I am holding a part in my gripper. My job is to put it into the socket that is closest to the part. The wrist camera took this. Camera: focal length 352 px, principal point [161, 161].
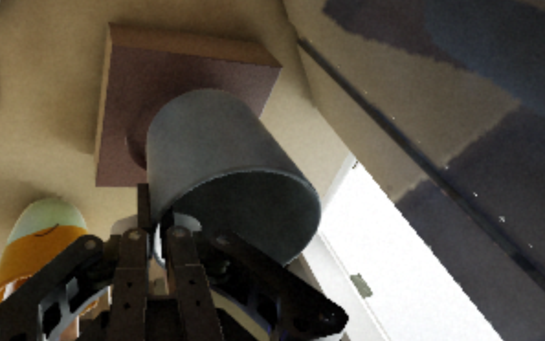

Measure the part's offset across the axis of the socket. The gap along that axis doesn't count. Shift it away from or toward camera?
Away

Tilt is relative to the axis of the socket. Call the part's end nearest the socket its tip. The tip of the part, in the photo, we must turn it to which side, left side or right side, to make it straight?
left

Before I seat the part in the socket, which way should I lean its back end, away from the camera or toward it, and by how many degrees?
Away from the camera, by 5 degrees.

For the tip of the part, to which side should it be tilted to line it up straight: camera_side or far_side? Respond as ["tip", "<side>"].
["tip", "camera_side"]

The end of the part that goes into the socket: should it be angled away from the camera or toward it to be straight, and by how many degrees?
Toward the camera, 5°

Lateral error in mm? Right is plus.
13.2 mm

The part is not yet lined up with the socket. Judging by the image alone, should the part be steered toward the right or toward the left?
Toward the left
